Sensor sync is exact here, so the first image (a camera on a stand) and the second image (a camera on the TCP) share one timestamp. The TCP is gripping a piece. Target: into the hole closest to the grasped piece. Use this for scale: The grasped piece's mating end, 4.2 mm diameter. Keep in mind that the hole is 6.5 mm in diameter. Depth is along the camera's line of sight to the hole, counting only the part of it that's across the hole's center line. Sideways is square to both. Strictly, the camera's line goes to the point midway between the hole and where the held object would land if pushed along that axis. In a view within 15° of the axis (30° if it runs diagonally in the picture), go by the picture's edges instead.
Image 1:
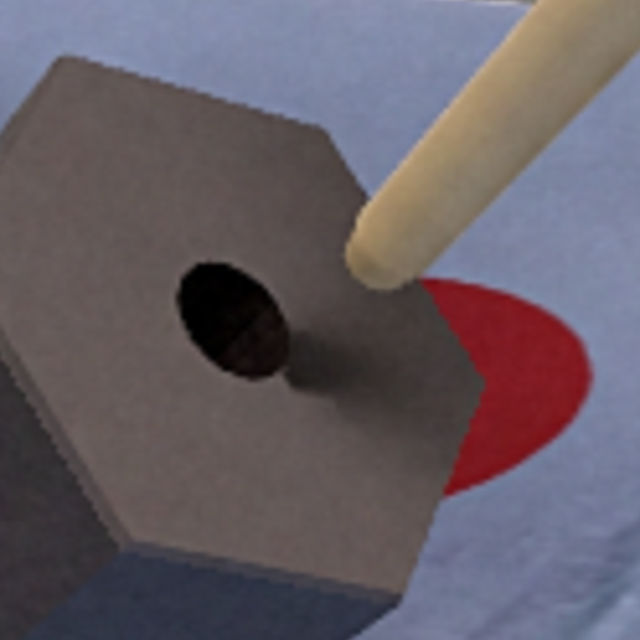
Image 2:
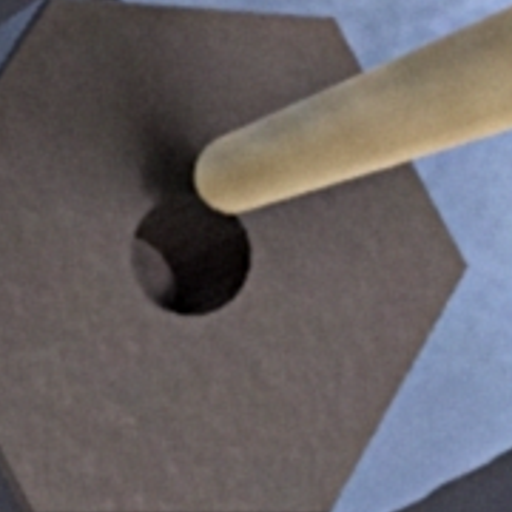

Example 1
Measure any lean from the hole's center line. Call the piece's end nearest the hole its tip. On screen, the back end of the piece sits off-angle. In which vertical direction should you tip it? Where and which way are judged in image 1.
Down
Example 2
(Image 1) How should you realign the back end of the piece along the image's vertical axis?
Tilt it down
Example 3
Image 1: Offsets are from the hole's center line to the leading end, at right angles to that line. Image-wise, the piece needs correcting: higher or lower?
Higher
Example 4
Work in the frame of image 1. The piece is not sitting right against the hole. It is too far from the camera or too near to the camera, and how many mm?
Too far from the camera, by 1 mm.
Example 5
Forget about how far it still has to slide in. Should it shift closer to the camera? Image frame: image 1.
Yes
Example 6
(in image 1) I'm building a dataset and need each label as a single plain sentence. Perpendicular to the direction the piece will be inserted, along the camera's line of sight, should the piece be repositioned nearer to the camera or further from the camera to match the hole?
It should be repositioned nearer to the camera.
